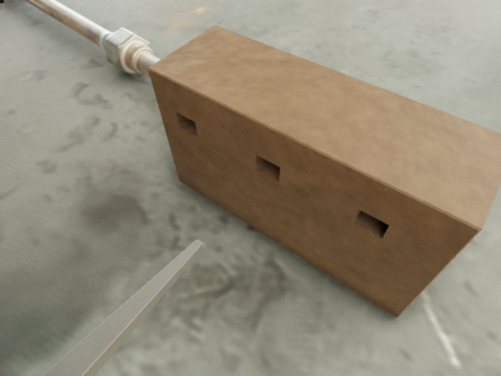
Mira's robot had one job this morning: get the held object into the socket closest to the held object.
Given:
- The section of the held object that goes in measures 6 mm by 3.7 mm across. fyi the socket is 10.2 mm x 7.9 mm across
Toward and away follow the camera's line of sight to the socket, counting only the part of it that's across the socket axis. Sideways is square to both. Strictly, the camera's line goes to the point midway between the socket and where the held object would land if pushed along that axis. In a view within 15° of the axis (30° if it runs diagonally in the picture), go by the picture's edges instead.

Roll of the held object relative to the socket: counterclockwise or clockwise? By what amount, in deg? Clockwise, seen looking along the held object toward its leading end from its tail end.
counterclockwise, 7°
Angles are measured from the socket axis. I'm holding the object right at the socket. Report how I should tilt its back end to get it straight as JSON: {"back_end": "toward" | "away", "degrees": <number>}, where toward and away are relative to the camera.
{"back_end": "away", "degrees": 5}
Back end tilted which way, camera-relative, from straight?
Toward the camera.
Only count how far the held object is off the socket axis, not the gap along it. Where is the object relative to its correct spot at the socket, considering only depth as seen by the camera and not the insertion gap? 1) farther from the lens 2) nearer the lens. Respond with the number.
2
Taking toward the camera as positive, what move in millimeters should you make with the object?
-6 mm
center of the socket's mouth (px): (267, 168)
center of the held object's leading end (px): (201, 242)
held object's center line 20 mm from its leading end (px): (149, 295)
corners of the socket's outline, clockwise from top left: (256, 154), (280, 167), (279, 181), (256, 169)
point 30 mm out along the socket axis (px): (212, 226)
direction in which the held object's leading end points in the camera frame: [0.59, -0.59, 0.56]
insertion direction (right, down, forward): [0.60, -0.64, 0.48]
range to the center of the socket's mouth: 12.6 cm
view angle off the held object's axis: 68°
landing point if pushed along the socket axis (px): (275, 163)
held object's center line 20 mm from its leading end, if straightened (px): (150, 297)
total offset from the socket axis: 6 mm
